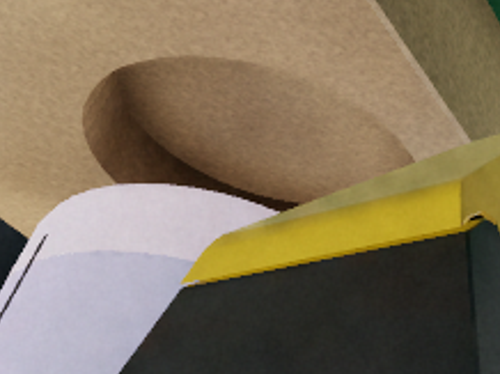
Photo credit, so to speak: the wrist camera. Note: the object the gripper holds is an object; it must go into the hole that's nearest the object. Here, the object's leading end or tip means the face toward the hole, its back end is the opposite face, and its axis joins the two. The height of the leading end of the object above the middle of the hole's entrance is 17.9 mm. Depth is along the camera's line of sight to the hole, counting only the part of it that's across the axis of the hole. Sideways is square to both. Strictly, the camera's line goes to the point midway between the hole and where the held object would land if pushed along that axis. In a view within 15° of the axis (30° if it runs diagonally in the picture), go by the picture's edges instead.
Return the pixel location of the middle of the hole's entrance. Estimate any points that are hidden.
x=256, y=169
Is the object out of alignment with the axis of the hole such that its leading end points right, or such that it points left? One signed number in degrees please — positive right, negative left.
-1
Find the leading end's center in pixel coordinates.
x=210, y=273
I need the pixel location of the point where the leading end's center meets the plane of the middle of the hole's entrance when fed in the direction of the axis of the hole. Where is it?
x=242, y=194
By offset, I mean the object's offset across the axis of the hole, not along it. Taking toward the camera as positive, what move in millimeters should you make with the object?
11.2 mm
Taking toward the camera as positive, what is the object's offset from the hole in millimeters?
-11.2 mm
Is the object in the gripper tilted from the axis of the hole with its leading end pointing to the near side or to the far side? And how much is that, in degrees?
far side, 2 degrees
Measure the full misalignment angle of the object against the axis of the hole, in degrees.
2 degrees
